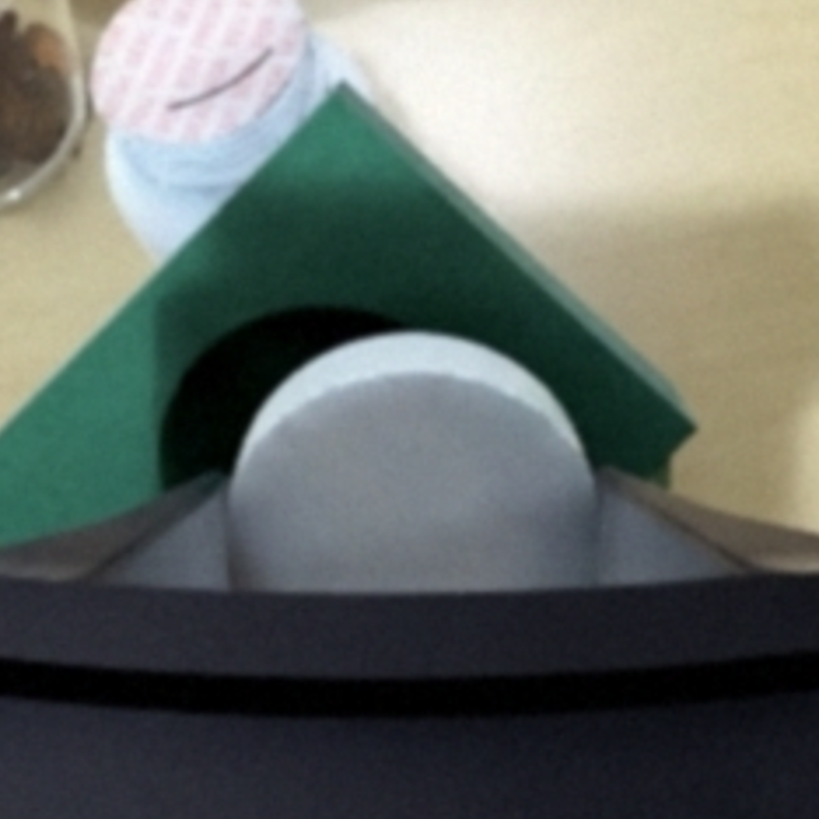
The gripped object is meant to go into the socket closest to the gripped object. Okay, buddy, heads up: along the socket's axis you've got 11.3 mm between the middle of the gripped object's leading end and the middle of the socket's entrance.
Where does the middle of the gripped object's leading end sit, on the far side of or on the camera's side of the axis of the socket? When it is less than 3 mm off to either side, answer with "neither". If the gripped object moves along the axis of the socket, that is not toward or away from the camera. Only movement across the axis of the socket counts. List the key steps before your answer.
Leading end at [411, 498], socket at [327, 466]
Gap along the axis ≈ 11.3 mm
Pushed straight in, it lands at [411, 465]
Its miss has a component of 9.7 px towards the camera
Scale that way ≈ 6.67 px/mm
Offset = 9.7 / 6.67 = 1.5 mm
Final answer: neither
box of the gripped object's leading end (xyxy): [236, 333, 585, 648]
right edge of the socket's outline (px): [498, 481]
